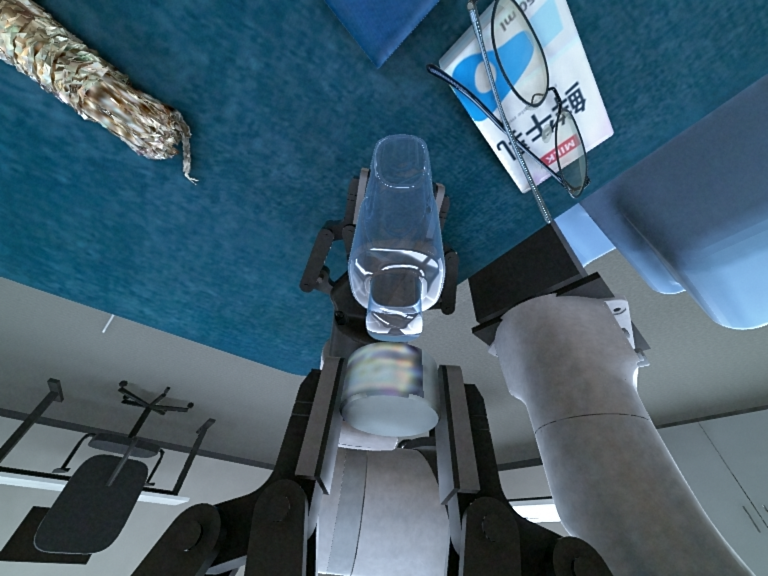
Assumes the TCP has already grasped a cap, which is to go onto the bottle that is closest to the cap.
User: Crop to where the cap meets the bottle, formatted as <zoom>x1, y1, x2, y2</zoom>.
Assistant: <zoom>270, 280, 480, 490</zoom>
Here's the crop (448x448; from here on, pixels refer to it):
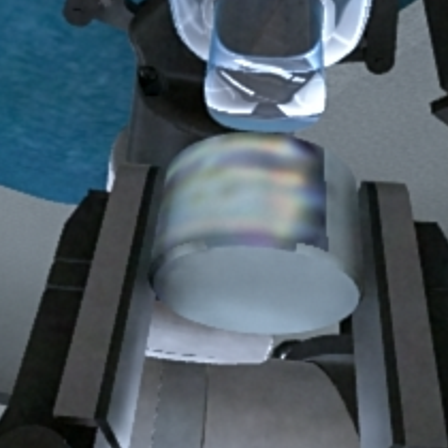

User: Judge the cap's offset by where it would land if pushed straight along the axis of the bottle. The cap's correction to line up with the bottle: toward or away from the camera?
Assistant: Away

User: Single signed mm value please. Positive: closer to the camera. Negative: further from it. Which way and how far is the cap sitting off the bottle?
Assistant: 7

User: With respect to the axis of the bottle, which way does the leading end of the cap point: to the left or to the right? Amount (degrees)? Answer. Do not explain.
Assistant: 0 degrees

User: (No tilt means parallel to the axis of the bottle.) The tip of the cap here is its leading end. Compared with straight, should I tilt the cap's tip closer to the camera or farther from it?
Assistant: Closer to the camera.

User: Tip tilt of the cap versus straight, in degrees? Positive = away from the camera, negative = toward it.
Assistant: +3°

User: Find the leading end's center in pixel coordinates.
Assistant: (260, 190)

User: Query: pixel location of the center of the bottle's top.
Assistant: (264, 98)

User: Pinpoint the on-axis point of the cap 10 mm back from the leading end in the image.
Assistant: (258, 244)

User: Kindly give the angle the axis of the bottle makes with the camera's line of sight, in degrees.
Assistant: 55 degrees

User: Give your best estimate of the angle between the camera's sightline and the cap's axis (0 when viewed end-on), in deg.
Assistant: 60 degrees

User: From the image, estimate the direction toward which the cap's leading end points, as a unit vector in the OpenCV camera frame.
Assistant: [0.06, -0.69, 0.72]

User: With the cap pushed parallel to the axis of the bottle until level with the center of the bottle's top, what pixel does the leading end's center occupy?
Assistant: (265, 79)
